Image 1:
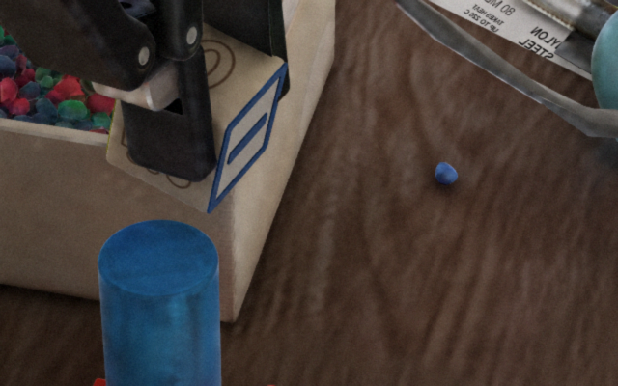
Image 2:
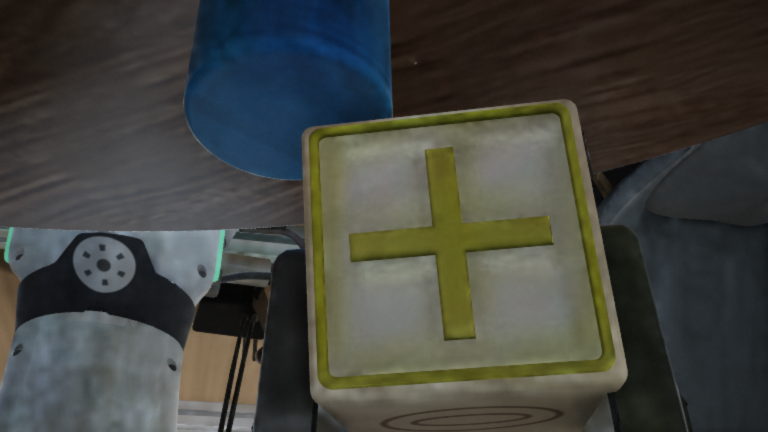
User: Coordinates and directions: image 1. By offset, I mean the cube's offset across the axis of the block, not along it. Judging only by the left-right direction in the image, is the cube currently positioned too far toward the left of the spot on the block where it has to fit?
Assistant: No
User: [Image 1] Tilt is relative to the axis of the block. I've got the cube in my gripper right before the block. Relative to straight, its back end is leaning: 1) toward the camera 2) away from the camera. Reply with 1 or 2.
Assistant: 1
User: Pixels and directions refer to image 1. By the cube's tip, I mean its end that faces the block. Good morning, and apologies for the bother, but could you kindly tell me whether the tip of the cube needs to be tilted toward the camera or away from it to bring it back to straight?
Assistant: Toward
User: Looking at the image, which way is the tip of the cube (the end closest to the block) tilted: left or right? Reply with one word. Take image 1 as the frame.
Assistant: left
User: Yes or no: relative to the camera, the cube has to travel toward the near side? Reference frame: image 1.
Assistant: Yes
